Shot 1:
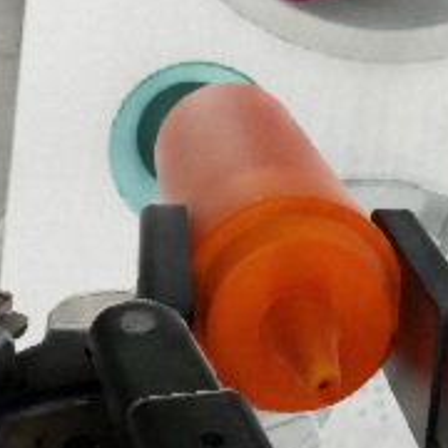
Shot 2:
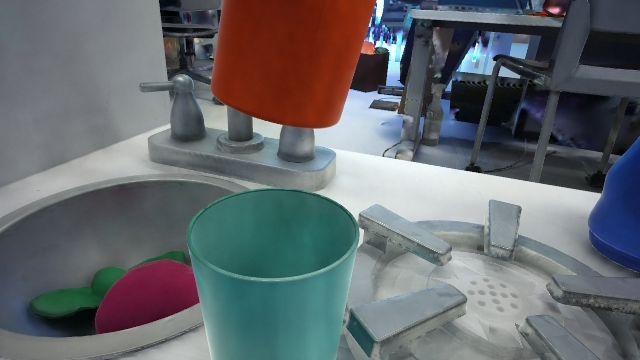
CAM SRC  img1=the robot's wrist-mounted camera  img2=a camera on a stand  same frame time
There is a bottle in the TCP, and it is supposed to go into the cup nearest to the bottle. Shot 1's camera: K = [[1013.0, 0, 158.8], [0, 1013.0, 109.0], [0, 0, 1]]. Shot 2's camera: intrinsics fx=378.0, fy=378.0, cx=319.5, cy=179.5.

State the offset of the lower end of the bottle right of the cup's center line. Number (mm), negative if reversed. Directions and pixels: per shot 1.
6.1
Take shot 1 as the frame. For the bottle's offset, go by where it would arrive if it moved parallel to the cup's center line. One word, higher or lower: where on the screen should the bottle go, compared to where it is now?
lower
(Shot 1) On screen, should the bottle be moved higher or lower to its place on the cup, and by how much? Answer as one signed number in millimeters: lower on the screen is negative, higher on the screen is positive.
-1.9 mm
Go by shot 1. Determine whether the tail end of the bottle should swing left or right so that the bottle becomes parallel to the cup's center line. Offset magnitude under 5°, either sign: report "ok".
ok
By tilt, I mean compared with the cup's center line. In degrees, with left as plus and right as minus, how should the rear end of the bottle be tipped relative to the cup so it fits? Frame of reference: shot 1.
+4°
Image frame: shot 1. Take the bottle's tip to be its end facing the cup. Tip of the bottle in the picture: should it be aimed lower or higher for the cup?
lower
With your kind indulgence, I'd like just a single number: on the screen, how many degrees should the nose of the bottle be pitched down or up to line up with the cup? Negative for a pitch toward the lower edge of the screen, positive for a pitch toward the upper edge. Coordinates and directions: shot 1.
-12°
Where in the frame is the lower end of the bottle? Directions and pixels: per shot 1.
[227, 152]
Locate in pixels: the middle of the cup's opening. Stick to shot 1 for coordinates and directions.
[197, 151]
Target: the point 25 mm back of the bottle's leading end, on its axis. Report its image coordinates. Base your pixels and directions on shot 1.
[241, 186]
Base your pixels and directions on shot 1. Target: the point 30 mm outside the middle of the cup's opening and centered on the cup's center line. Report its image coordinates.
[200, 160]
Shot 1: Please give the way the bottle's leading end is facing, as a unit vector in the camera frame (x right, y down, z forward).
[-0.05, -0.23, 0.97]
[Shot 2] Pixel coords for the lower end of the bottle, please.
[276, 105]
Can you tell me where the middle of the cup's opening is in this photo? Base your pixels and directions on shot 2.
[275, 224]
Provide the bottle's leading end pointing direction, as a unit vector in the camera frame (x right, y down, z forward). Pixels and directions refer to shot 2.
[-0.26, 0.88, 0.40]
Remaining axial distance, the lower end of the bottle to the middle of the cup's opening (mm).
32.2 mm
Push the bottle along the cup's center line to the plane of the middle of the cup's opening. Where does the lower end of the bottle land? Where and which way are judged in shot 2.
[276, 213]
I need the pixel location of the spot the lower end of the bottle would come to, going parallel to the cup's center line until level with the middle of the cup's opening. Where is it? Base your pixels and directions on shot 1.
[221, 143]
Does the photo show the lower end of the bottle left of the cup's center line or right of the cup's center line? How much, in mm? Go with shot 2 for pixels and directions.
0.3 mm right
